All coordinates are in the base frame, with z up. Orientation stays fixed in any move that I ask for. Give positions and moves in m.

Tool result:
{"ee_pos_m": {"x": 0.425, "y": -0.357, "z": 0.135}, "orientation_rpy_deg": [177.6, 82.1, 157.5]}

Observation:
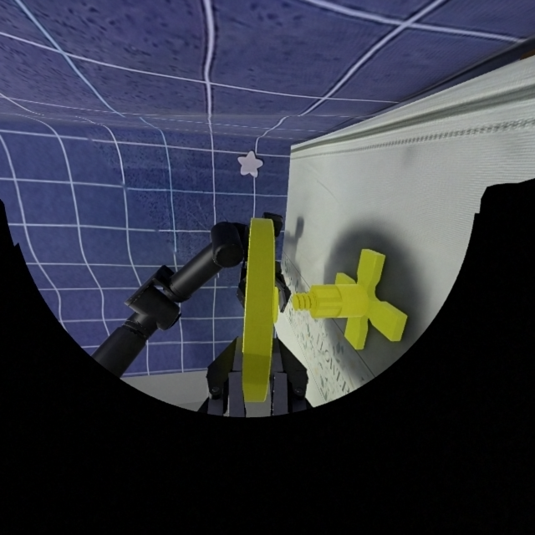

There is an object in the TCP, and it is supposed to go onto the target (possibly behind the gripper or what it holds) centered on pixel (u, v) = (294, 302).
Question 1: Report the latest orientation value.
[177.6, 82.1, 157.5]
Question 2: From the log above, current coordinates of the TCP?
{"x": 0.425, "y": -0.357, "z": 0.135}
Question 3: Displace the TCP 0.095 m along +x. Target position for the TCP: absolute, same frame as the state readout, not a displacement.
{"x": 0.520, "y": -0.357, "z": 0.135}
